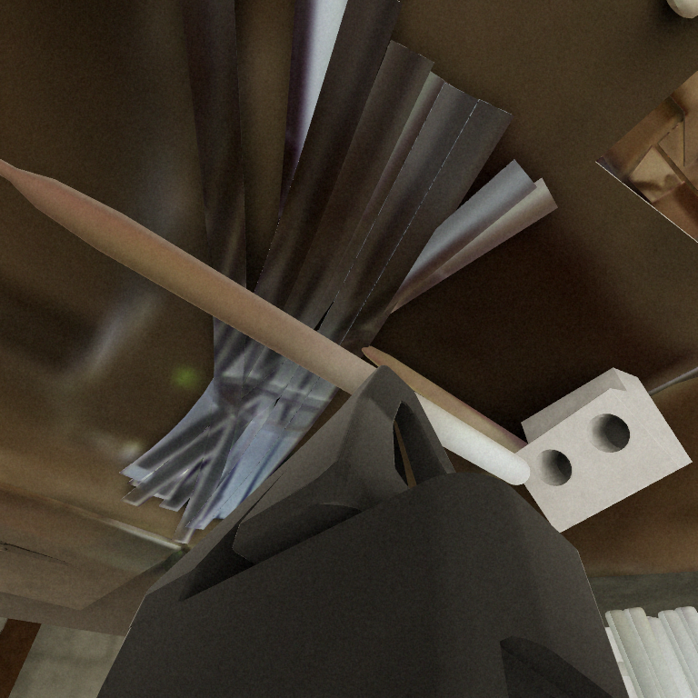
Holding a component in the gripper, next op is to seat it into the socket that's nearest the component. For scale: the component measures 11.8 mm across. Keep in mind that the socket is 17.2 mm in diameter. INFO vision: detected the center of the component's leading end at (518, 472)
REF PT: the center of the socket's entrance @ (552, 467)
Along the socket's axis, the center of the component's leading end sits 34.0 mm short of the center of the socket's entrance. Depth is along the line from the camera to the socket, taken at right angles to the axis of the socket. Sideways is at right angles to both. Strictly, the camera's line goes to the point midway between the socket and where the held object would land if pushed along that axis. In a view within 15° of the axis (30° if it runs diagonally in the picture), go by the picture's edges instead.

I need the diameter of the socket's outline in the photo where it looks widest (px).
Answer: 40 px

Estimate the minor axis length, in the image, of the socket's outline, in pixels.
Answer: 34 px

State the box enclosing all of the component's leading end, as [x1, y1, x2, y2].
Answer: [505, 459, 531, 485]

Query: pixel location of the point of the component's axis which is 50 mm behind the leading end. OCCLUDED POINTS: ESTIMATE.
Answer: (456, 436)

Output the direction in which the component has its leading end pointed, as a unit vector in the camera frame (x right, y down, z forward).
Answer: [0.68, 0.43, 0.59]

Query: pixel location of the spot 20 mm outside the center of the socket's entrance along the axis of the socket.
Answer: (536, 471)

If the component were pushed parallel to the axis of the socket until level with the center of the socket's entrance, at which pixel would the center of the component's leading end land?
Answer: (547, 466)

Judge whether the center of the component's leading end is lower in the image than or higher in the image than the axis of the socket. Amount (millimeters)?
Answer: Higher, 1.0 mm

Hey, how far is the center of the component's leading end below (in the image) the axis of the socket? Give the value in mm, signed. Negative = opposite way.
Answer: -1.0

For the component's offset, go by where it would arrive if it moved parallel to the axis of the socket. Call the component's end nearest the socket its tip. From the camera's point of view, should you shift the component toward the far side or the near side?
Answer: The near side

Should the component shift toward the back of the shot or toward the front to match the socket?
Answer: Toward the front
